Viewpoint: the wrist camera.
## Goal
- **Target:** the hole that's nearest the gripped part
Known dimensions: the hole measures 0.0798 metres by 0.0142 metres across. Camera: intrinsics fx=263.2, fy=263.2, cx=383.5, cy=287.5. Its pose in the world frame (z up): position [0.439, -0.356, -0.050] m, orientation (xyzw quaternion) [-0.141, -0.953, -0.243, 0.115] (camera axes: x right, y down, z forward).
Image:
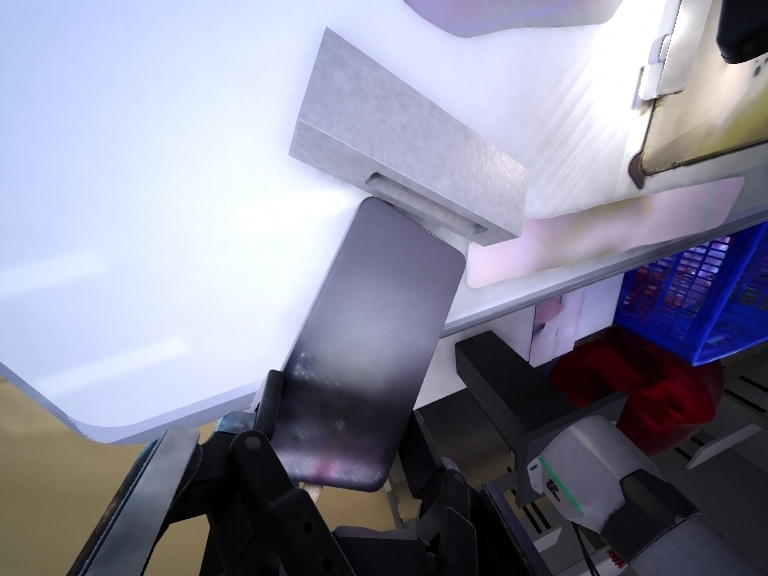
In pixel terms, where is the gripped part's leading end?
[418, 228]

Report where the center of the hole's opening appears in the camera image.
[431, 208]

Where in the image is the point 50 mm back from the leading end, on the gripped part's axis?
[388, 302]

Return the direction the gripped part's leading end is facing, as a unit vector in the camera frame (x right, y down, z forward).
[0.38, -0.91, 0.17]

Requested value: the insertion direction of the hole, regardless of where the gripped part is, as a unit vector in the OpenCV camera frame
[0.20, -0.96, 0.18]

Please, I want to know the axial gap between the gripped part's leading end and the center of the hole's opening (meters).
0.0068 m

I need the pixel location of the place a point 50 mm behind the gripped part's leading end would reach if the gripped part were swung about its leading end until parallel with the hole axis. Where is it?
[403, 306]

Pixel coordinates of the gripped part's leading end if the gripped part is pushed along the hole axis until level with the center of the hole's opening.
[420, 218]

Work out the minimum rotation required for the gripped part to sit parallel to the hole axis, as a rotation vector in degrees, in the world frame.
[1, -7, 8]

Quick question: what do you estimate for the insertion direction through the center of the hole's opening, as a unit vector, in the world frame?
[-0.53, -0.67, -0.51]

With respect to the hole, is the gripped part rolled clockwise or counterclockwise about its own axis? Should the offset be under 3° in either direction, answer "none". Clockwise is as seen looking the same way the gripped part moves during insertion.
none

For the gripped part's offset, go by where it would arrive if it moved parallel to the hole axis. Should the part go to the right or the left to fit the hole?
It should go to the right.

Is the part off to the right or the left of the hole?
It's off to the left.

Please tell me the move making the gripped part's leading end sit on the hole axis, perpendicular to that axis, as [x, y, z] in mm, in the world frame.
[-2.3, -7.8, 12.6]

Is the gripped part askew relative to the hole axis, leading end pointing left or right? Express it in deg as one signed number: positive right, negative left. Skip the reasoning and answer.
11

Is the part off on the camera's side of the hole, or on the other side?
the other side

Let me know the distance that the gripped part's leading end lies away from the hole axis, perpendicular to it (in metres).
0.0150 m
